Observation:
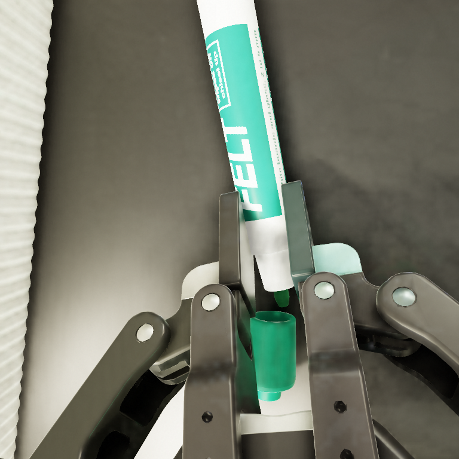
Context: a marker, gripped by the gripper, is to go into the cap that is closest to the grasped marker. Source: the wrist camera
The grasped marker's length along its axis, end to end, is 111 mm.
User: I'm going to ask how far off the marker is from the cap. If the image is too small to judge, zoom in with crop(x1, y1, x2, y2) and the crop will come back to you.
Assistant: crop(190, 190, 340, 340)
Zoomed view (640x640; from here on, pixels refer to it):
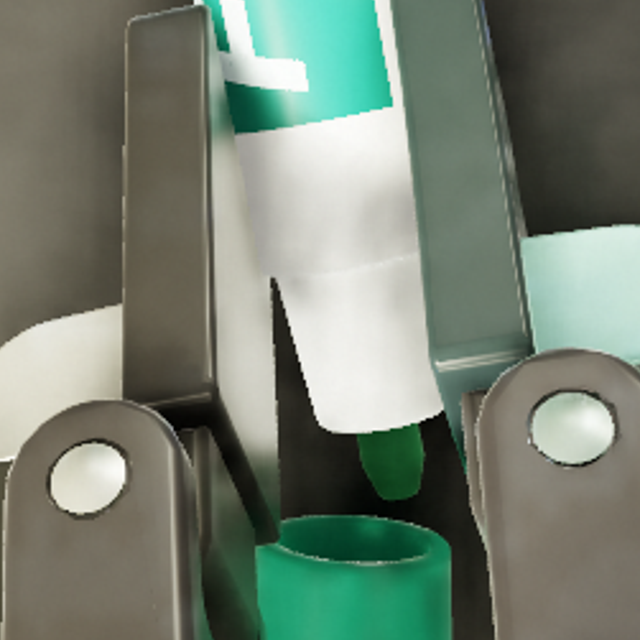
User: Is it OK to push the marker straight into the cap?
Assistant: Not yet. Tilt the marker's back end 14° to the right and 3° further from the camera, pivoting on its leading end. Shift the marker 3.6 mm to the left and 2.0 mm nearer to the camera. Then slide it straight in.
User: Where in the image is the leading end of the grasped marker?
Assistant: [399, 495]
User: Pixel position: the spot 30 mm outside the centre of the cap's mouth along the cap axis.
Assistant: [373, 177]
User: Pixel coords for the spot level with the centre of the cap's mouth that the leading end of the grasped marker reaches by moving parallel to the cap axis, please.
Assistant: [397, 536]
